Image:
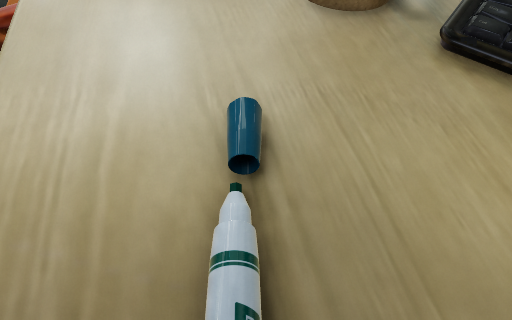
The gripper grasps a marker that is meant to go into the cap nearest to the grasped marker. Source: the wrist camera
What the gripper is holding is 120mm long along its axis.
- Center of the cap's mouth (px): (243, 164)
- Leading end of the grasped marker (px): (234, 182)
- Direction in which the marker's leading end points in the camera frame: [-0.02, -0.72, 0.69]
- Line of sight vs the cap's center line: 49°

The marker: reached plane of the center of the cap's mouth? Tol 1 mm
No
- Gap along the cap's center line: 10.3 mm
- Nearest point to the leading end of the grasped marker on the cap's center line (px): (243, 183)
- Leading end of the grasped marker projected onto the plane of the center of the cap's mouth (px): (235, 164)
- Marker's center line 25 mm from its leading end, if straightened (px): (233, 235)

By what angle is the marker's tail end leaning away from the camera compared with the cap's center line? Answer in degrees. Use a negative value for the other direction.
-2

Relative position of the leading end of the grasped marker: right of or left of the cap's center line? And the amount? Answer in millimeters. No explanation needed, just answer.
Left, 3.8 mm

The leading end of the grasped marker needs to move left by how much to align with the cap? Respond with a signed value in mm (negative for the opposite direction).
-3.8
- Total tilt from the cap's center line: 2°
